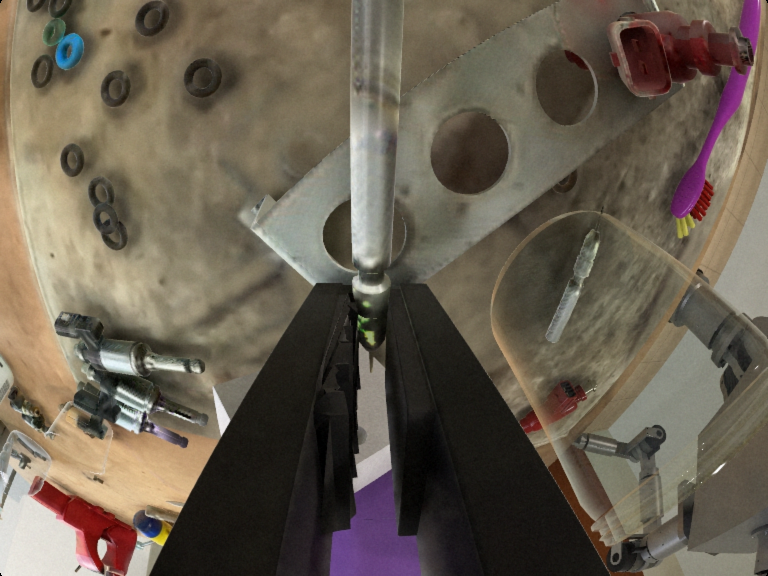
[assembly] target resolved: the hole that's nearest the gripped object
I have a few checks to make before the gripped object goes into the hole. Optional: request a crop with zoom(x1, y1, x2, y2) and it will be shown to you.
zoom(280, 270, 510, 500)
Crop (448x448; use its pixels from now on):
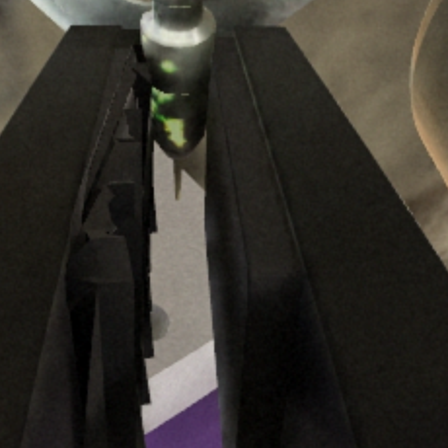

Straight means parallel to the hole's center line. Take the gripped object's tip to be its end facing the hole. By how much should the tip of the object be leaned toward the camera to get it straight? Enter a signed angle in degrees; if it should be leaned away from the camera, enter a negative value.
12°

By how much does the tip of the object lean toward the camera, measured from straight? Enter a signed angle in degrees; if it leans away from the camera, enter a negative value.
-12°

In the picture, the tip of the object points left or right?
right

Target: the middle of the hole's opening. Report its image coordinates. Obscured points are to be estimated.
x=147, y=321

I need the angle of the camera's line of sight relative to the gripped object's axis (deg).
35

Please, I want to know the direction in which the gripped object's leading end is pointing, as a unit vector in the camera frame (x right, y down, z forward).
[-0.03, 0.76, 0.64]

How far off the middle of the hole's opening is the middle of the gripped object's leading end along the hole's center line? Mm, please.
31.6 mm

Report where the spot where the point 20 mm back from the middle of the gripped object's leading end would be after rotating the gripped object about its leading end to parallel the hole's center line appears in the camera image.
x=215, y=92
